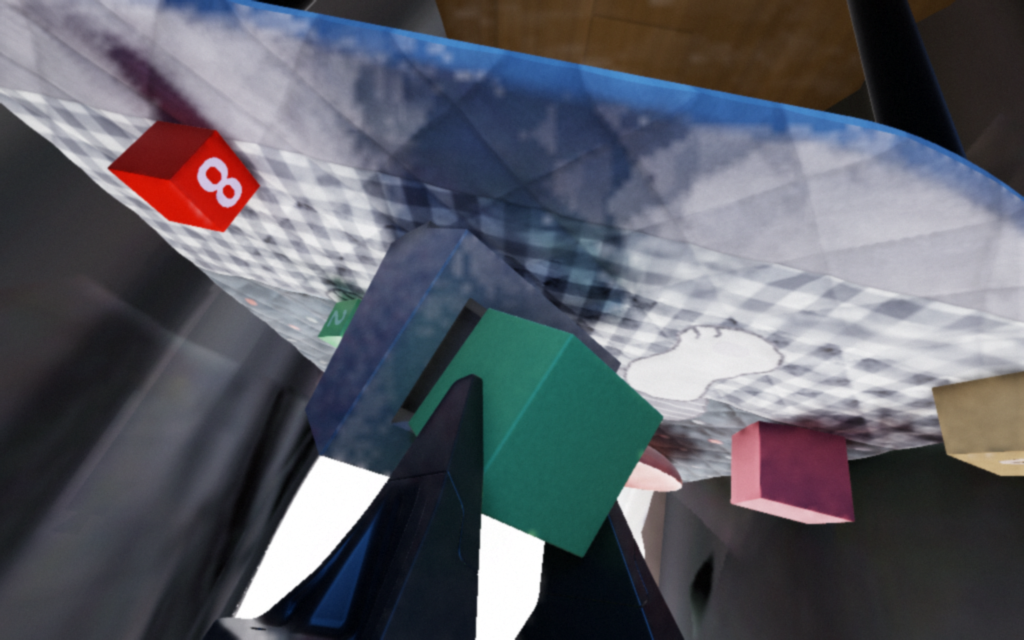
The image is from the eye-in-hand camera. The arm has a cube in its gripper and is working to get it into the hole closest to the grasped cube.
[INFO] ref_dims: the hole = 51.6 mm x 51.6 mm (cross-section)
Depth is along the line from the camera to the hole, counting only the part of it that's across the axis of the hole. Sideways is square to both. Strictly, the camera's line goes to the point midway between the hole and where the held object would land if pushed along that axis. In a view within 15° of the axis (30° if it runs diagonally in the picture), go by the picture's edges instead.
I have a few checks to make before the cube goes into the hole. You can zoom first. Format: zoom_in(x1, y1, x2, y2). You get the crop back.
zoom_in(340, 150, 700, 510)
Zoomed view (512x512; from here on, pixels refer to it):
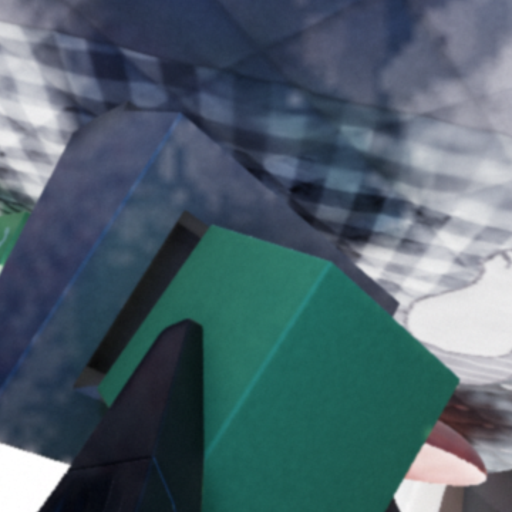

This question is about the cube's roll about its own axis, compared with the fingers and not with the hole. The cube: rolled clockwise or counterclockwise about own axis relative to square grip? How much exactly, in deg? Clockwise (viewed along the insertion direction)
5.4° clockwise

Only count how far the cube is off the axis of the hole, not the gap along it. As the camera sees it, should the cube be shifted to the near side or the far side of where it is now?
the near side

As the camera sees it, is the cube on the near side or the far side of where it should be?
the far side

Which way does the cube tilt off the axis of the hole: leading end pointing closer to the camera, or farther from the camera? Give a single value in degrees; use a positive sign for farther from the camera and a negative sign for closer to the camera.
+4.7

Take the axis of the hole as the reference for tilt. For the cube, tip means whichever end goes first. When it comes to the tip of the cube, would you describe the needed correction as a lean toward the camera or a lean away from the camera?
Toward

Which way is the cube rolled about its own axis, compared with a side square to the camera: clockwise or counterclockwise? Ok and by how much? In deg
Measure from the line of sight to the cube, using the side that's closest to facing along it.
1.7° counterclockwise

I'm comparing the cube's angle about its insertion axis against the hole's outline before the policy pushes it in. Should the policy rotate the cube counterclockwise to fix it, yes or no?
Yes.

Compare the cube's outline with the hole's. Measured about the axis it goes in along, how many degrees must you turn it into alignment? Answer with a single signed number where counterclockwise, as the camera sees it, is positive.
+3.3 degrees

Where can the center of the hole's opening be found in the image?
(202, 337)

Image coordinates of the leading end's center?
(223, 349)

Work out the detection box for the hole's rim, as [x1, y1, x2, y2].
[71, 209, 305, 449]

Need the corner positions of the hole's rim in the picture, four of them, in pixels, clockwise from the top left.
(184, 209), (305, 297), (218, 449), (71, 388)

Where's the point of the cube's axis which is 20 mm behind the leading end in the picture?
(260, 376)

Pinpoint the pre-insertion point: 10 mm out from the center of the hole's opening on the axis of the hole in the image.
(221, 350)

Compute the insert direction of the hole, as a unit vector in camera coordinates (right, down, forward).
[-0.55, -0.20, 0.81]

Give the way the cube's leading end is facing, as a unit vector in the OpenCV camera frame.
[-0.49, -0.16, 0.86]

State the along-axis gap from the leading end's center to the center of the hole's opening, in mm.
4.4

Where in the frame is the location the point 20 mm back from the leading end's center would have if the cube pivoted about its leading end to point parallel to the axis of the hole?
(265, 378)

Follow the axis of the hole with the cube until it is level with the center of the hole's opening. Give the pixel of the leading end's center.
(214, 343)
